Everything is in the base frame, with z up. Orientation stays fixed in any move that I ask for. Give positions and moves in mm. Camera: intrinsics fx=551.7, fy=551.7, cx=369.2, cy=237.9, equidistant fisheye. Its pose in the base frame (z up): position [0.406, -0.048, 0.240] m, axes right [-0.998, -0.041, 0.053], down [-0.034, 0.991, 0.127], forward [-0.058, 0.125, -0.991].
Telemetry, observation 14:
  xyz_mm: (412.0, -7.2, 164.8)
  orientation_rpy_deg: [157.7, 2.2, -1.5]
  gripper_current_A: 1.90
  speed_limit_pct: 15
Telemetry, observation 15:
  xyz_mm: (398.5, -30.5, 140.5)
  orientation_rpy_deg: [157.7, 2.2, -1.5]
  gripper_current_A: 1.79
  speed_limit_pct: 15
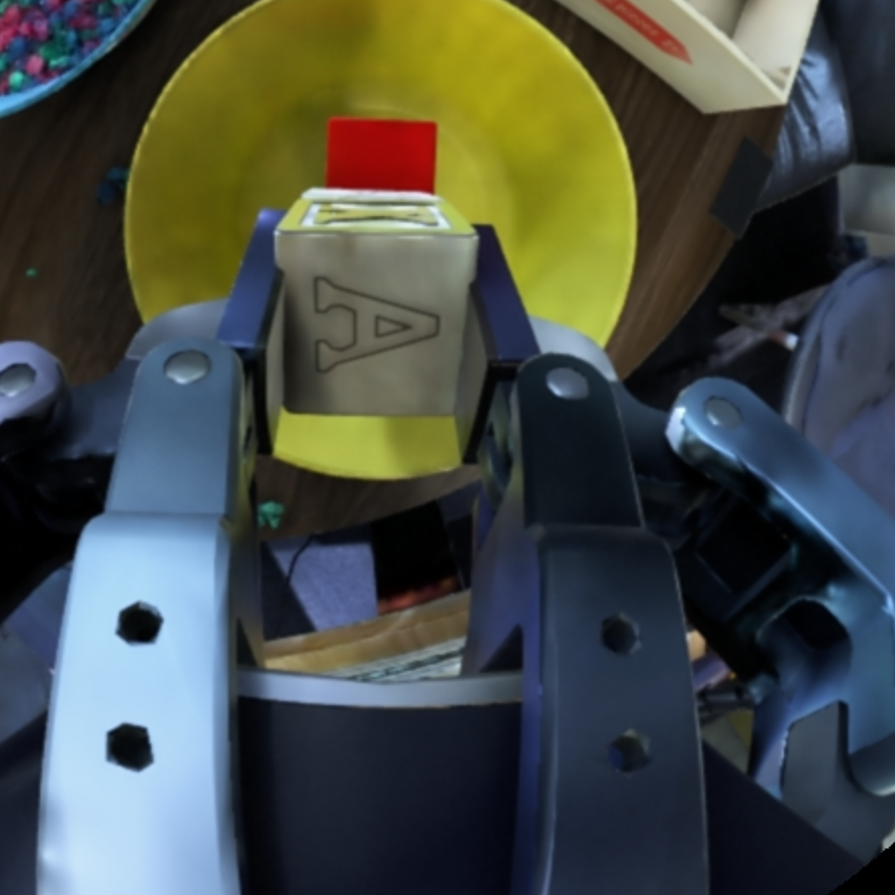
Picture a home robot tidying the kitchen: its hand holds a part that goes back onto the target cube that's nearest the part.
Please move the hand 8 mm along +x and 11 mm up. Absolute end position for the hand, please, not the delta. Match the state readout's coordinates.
(406.5, -30.5, 151.5)

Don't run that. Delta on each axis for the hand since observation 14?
(-13.5, -23.3, -24.3)

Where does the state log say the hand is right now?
(398.5, -30.5, 140.5)

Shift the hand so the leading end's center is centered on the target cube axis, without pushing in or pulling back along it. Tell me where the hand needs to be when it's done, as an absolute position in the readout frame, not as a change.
(398.5, -30.9, 140.5)
